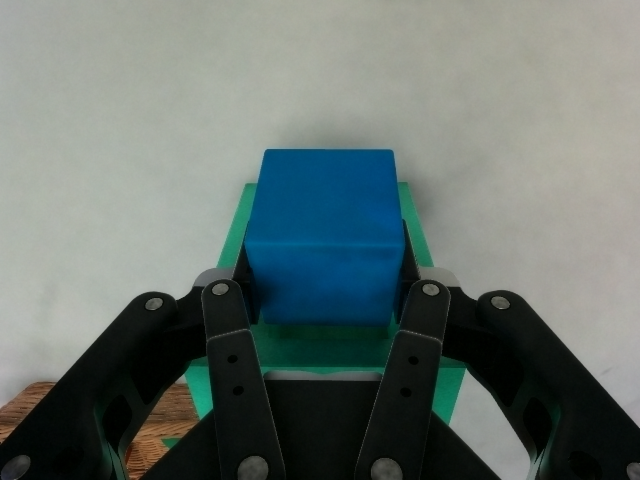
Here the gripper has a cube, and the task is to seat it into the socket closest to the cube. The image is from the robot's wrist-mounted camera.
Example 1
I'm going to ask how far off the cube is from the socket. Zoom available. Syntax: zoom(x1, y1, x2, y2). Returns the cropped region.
zoom(150, 170, 440, 460)
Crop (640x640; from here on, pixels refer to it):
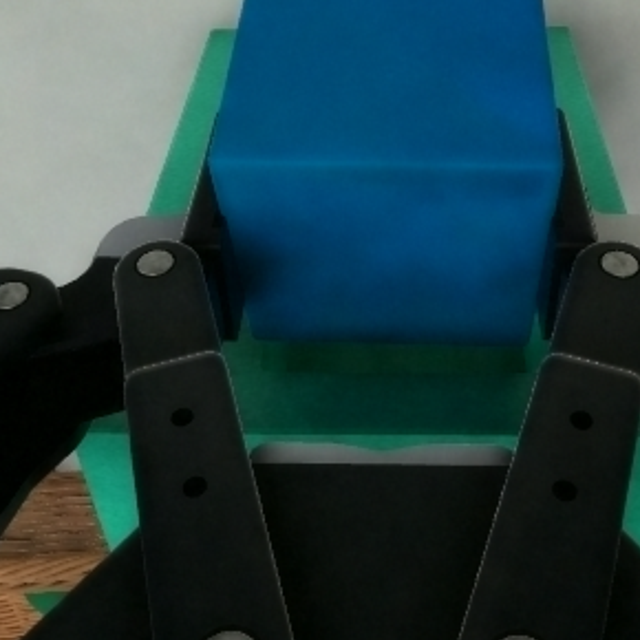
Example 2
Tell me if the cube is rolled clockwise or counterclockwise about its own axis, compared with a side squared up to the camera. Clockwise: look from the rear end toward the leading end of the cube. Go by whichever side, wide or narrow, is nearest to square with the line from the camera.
clockwise
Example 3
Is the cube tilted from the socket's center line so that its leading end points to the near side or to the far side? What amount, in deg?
11.9 deg to the far side
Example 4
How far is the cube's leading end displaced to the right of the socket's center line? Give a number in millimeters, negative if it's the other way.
-2.4
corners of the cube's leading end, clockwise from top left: [281, 141], [513, 144], [529, 350], [250, 343]
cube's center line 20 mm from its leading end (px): [392, 169]
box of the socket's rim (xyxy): [259, 189, 555, 372]
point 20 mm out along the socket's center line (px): [405, 193]
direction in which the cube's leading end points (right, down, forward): [0.03, 0.67, 0.74]
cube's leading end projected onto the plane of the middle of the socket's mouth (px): [393, 270]
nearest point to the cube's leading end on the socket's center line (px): [405, 235]
